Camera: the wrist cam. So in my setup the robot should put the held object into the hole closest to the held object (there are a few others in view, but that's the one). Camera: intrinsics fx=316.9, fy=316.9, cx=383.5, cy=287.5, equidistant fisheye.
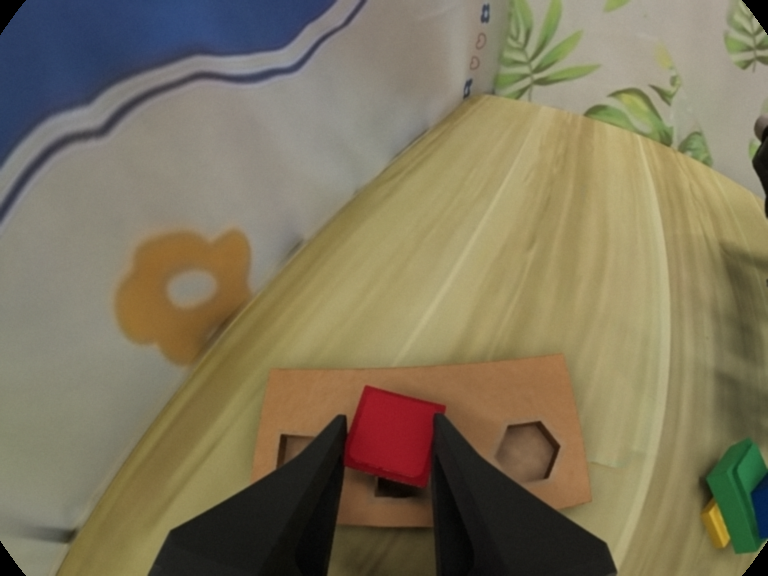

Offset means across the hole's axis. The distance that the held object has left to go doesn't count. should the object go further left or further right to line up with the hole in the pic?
further right
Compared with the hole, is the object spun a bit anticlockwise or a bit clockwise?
clockwise
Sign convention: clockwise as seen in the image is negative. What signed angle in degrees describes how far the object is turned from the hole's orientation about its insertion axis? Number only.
-15
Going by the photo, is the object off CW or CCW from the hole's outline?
It's off 15° CW.
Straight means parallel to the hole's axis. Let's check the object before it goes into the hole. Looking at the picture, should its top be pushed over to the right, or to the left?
Left
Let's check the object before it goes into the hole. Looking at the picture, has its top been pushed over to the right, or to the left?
Right
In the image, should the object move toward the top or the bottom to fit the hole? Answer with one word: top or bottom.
bottom
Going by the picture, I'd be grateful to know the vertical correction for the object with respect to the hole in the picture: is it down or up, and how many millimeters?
Down, 6.0 mm
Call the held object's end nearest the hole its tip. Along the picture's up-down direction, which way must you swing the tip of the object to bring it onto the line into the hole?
Downward
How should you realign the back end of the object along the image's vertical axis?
Tilt it up
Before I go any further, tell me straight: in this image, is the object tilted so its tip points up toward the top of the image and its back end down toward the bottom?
Yes
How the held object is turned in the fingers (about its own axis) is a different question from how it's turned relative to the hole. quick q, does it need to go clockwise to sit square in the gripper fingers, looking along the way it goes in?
no
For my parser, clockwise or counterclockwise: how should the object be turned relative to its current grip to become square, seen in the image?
counterclockwise
